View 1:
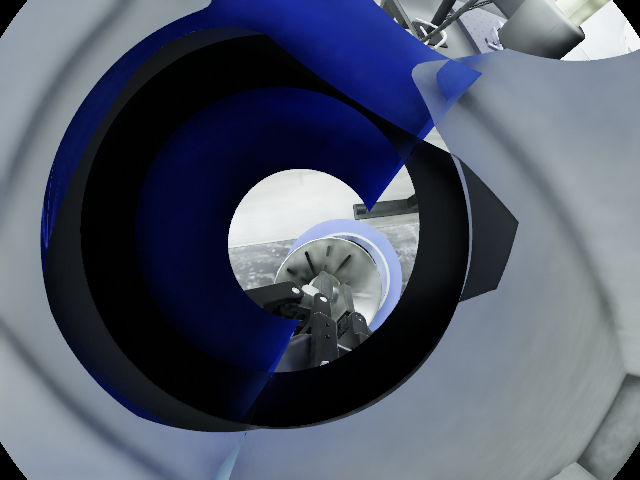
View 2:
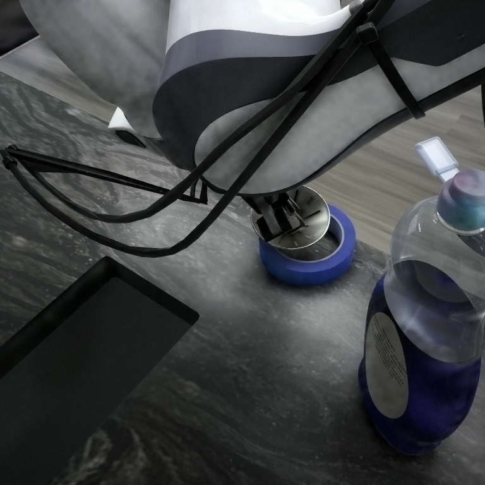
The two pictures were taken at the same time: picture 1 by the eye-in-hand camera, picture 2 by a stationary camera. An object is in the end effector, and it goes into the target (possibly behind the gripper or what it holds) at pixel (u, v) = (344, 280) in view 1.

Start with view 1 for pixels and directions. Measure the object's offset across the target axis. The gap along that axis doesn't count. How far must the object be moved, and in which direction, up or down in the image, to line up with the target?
8 mm up
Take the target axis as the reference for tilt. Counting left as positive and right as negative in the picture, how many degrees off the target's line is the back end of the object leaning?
-9°
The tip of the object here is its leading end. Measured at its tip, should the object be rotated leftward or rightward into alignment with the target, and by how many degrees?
Rightward, 9°
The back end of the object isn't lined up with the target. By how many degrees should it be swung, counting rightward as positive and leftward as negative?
-9°
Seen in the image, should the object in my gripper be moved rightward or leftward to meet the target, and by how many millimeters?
Rightward, 18 mm
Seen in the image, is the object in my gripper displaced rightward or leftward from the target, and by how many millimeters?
Leftward, 18 mm
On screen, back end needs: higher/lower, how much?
Higher, 5°
